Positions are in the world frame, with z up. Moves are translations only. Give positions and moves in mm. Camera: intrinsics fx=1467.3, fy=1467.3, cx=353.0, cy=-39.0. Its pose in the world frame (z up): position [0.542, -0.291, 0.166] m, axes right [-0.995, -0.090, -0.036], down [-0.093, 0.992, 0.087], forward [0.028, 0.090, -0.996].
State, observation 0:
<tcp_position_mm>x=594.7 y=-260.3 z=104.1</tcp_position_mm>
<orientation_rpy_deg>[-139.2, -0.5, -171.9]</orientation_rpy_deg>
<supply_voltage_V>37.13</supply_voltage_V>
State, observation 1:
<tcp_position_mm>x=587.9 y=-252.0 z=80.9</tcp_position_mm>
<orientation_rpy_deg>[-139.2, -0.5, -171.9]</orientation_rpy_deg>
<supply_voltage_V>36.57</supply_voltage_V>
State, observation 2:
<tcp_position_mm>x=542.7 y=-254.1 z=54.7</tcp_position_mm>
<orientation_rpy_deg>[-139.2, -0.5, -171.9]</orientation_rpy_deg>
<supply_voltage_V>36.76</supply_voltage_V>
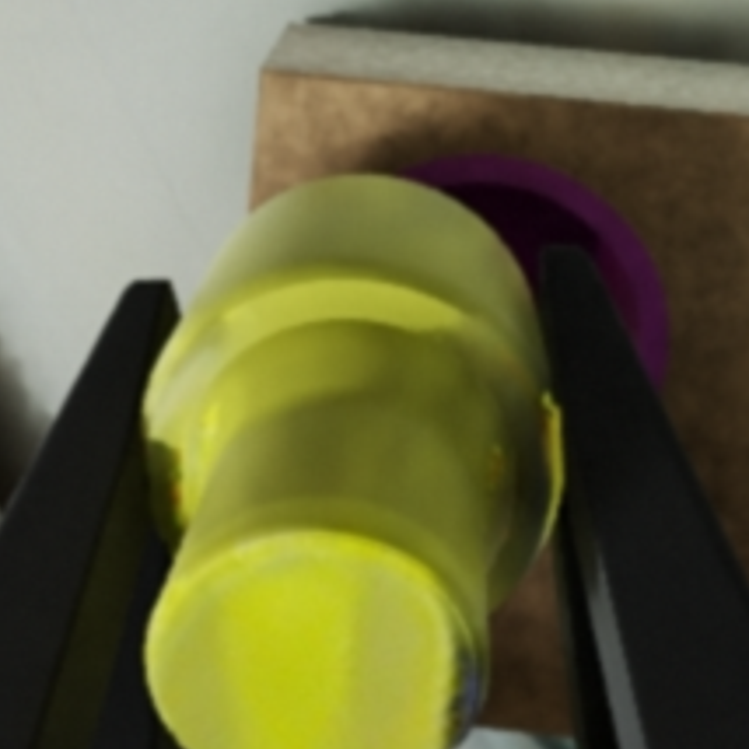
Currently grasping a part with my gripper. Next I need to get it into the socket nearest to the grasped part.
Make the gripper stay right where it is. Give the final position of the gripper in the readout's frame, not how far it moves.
x=542.7 y=-254.1 z=54.7

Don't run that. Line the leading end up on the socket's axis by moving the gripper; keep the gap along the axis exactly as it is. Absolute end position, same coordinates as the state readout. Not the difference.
x=532.1 y=-250.1 z=54.7
